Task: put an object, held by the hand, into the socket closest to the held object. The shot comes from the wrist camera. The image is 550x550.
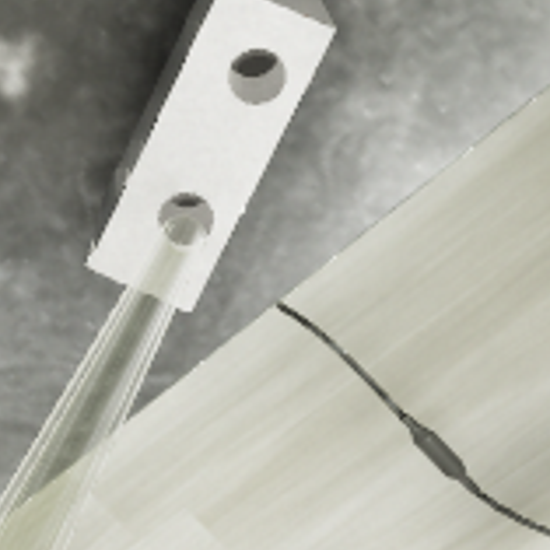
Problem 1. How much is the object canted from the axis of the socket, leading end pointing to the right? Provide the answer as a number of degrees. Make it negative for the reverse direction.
7

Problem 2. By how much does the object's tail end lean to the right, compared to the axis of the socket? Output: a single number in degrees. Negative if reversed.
-7

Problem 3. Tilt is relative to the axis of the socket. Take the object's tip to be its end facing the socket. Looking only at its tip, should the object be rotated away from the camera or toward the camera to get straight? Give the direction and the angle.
Toward the camera, 4°

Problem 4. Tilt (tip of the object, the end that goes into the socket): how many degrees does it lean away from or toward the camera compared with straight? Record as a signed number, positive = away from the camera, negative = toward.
4°

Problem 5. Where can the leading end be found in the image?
(184, 235)

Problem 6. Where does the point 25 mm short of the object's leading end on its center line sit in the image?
(166, 269)

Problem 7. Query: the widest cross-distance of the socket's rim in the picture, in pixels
56

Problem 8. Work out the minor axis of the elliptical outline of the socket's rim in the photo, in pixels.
52

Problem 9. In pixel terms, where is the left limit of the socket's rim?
(157, 217)

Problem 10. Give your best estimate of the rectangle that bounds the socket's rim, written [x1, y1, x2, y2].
[158, 192, 214, 245]

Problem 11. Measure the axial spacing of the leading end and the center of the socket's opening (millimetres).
5.6

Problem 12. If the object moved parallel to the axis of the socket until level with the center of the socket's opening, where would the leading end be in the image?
(184, 227)

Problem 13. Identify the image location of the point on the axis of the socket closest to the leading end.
(185, 227)
